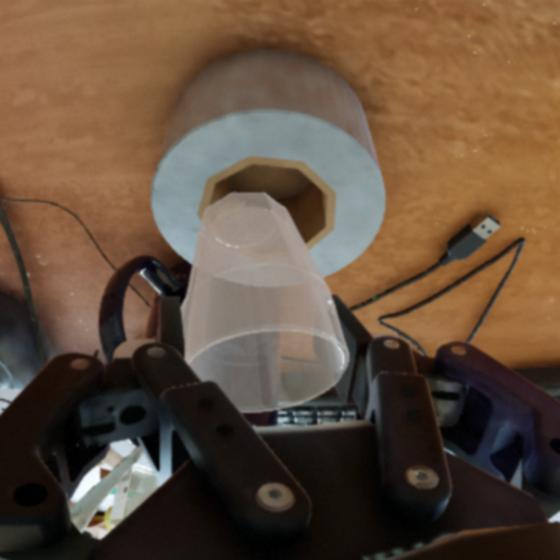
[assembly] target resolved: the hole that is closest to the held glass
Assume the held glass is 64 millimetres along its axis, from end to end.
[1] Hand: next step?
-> Tilt the held glass's rear end 9° left, pivoting on its leading end. Shift the held glass 9 mm right and 2 mm away from the camera. Then guide it straight in.
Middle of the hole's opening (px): (267, 212)
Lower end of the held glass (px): (243, 224)
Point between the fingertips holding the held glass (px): (247, 318)
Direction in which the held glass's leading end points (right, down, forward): [0.01, -0.74, 0.67]
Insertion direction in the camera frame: [0.17, -0.74, 0.65]
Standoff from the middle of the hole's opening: 9 mm
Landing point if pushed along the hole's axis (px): (244, 208)
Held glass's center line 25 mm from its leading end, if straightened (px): (239, 275)
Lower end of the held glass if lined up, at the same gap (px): (267, 228)
